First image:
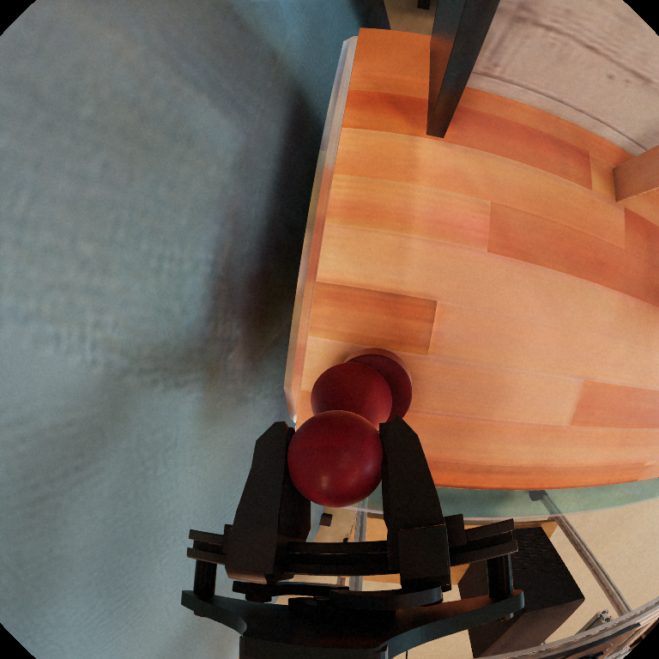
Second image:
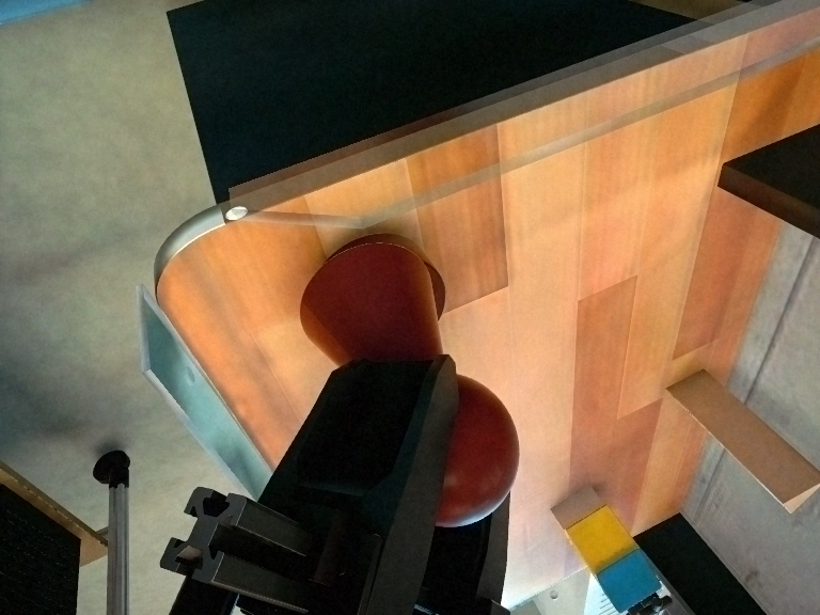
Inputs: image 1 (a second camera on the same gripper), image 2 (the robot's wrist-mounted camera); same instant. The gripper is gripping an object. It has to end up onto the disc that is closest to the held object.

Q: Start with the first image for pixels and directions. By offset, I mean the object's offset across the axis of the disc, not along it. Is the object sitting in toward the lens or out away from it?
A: out
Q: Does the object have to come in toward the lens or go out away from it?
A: in
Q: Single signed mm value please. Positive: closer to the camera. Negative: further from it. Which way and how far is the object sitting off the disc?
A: -3.7
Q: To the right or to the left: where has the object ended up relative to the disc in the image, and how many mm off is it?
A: To the left, 9.1 mm
